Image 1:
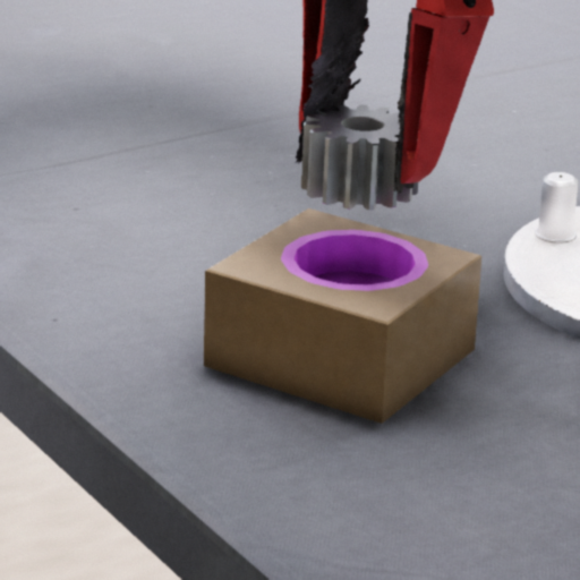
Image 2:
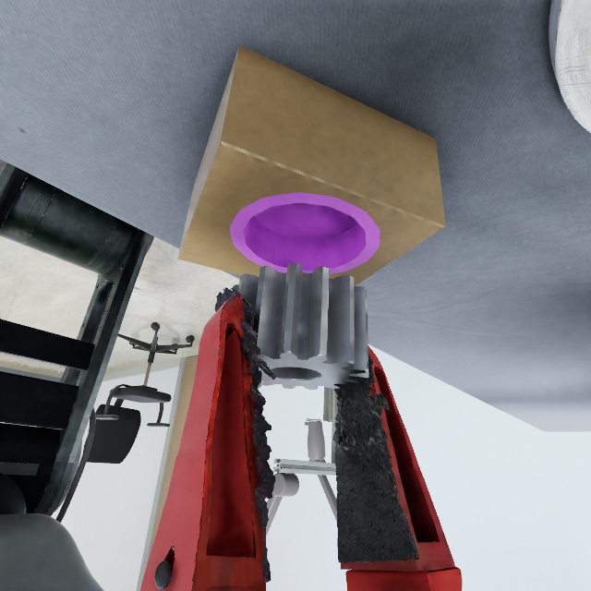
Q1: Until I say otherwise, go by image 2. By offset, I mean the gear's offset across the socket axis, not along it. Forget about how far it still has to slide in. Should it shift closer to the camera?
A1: No
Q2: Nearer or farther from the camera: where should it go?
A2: farther
